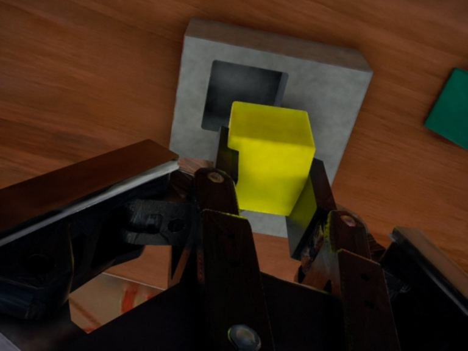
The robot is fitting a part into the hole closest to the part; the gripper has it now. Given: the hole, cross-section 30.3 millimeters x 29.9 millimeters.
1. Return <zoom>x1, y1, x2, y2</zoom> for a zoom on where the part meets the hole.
<zoom>150, 20, 370, 240</zoom>
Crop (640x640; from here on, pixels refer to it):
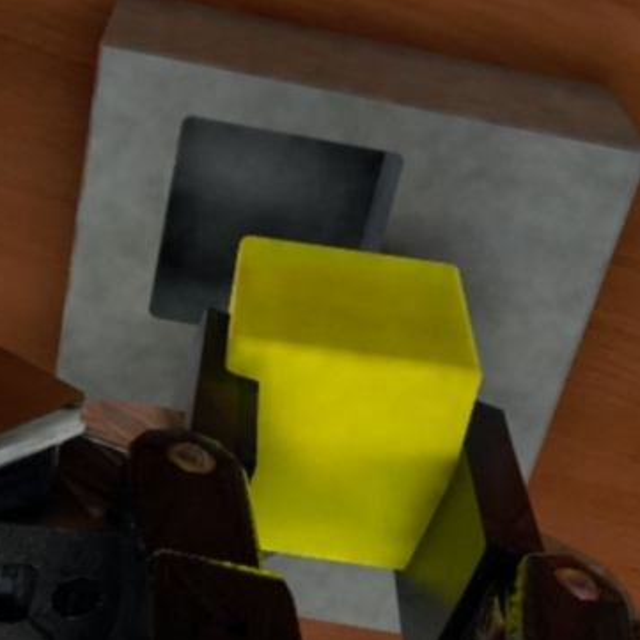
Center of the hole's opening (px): (272, 238)
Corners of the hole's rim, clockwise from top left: (182, 111), (405, 155), (352, 353), (147, 316)
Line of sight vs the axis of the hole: 23°
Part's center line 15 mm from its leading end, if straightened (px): (334, 398)
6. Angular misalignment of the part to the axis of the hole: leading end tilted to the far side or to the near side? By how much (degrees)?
0°
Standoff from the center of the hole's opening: 8.9 mm
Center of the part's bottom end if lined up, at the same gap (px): (271, 265)
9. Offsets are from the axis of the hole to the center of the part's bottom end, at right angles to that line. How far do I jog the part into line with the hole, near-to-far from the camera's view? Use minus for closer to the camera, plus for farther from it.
-11.8 mm
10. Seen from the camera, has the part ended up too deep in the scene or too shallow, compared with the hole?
Too deep
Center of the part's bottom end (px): (330, 343)
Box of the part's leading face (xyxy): [211, 228, 459, 448]
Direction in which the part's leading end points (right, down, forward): [0.04, -0.53, 0.84]
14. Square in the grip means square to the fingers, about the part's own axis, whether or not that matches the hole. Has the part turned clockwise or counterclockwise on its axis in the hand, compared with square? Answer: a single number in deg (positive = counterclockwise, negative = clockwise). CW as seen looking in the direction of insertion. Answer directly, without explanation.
11
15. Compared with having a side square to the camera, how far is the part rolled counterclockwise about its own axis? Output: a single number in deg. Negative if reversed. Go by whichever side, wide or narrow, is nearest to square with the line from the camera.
-12
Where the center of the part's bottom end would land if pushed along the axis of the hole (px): (328, 314)
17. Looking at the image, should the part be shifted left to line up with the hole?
Yes
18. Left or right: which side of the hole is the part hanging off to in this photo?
right
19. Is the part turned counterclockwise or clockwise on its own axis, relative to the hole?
Counterclockwise
